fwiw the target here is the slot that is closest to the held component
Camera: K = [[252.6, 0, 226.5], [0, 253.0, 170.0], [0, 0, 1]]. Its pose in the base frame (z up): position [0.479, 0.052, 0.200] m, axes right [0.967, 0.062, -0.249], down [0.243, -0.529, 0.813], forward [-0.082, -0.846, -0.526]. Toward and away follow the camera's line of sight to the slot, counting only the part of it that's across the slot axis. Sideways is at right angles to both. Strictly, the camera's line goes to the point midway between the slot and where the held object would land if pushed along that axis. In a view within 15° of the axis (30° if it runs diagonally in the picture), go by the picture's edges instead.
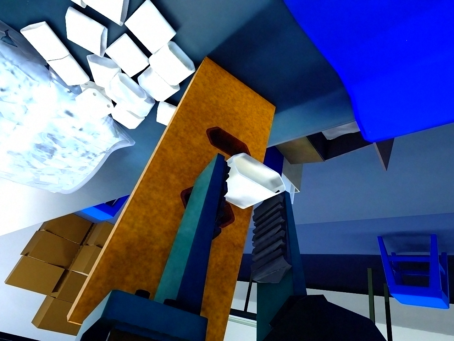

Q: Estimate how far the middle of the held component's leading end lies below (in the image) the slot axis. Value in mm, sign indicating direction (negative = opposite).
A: -2.5

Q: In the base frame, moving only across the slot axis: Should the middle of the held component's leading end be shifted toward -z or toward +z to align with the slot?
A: +z

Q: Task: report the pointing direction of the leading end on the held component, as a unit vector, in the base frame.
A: [-0.46, -0.89, 0.01]

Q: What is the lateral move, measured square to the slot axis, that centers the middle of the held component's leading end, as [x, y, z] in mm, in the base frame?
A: [1.5, -0.8, 1.8]

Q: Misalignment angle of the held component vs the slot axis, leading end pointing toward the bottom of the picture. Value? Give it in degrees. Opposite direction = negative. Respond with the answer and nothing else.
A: 1

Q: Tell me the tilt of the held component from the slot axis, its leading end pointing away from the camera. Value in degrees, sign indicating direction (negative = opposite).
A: 0

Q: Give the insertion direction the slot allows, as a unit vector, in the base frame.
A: [-0.47, -0.88, 0.00]
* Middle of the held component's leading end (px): [229, 191]
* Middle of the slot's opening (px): [208, 206]
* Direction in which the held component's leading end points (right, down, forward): [-0.50, 0.36, 0.78]
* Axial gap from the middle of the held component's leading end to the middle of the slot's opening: 29.7 mm
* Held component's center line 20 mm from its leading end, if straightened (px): [247, 181]
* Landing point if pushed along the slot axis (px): [207, 203]
